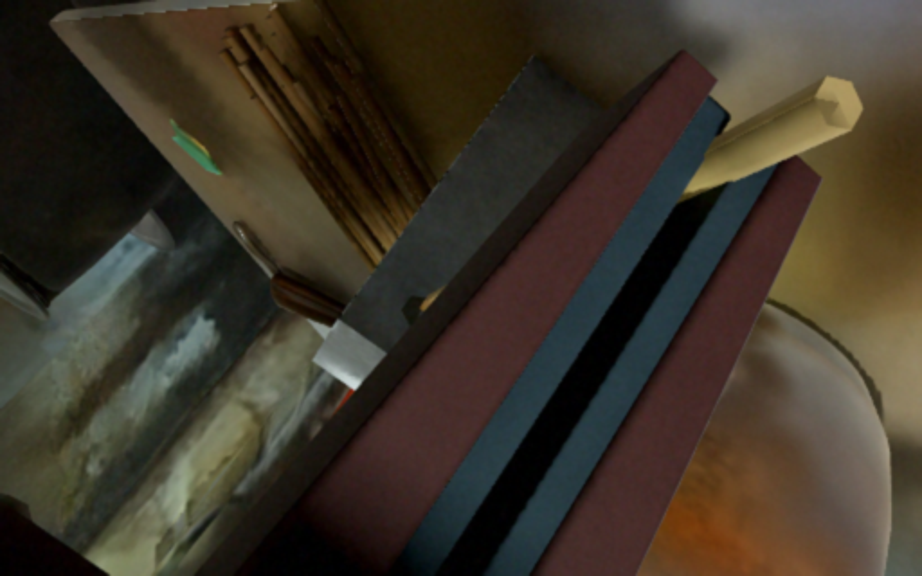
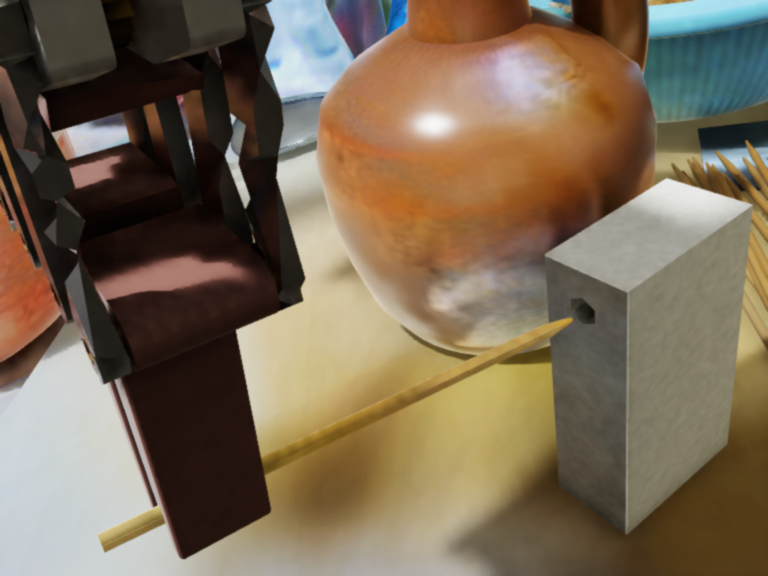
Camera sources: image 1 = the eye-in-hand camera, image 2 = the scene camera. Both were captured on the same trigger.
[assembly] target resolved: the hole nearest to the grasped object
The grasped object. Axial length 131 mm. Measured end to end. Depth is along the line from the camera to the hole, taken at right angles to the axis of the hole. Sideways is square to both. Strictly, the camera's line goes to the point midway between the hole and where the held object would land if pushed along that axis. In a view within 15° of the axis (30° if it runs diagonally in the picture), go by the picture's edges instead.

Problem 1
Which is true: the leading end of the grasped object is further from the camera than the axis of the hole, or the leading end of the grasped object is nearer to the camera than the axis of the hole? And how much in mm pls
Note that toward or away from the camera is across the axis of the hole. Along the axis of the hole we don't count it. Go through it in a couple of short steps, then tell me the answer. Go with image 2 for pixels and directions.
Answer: Image 2: leading end at [571, 319], hole at [582, 311]
Image 1: leading end at [422, 307], hole at [420, 312]
Let g be the gap along the axis, d the offset away from image 2's camera, and s the offset downward in image 2
s ≈ 0.1 mm
In image 2 it looks 3.9 mm out along the axis: 0.8 g + 0.59 d = 3.9
In image 1 it looks 1.2 mm out along the axis: 0.34 g + 0.81 d + 0.48 s = 1.2
Solving: g = 5.5 mm, d = -0.9 mm
Final answer: 0.9 mm nearer
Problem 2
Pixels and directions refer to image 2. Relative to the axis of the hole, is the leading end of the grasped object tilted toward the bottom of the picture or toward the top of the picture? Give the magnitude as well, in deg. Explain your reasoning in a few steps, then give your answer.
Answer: Leading end at [571, 319]
50 mm back along its center line: [425, 388]
If it were straight, that would be at [435, 413]
The difference has a component of 25.6 px toward the top of the picture
At about 4.05 px/mm, that's 25.6 / 4.05 = 6.3 mm
Its tail end leans asin(6.3 / 50) = 7° that way, so its leading end points toward the bottom of the picture
Final answer: 7° down
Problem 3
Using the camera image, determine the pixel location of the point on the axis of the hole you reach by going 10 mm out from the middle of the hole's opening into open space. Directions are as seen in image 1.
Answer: [430, 302]
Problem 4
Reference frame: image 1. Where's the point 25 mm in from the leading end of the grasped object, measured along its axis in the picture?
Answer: [450, 294]
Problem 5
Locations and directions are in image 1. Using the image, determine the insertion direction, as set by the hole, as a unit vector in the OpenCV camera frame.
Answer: [-0.29, 0.27, 0.92]
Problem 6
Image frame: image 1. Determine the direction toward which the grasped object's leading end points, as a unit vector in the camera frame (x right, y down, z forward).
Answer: [-0.27, 0.13, 0.95]
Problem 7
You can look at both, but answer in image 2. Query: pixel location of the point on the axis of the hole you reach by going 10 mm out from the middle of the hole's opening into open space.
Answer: [558, 328]
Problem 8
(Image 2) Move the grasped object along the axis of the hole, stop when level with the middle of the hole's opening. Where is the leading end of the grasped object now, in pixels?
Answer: [584, 310]
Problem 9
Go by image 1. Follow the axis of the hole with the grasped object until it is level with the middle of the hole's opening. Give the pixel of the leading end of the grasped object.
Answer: [417, 313]
